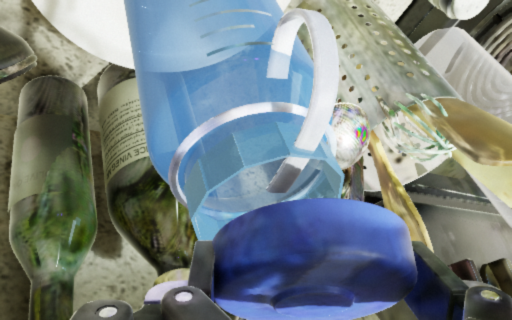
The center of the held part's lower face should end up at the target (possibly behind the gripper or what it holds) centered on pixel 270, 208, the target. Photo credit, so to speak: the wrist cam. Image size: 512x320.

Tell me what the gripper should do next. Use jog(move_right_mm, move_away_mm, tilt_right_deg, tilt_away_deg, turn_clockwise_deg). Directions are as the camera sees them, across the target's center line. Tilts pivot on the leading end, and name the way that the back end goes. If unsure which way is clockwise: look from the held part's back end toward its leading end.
jog(-9.1, 2.9, 16, 1, 0)
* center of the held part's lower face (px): (309, 244)
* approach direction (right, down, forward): [-0.29, -0.74, 0.61]
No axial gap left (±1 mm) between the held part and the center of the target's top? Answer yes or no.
no
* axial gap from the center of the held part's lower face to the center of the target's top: 23 mm
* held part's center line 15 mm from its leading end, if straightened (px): (324, 281)
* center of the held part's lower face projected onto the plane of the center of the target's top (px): (289, 197)
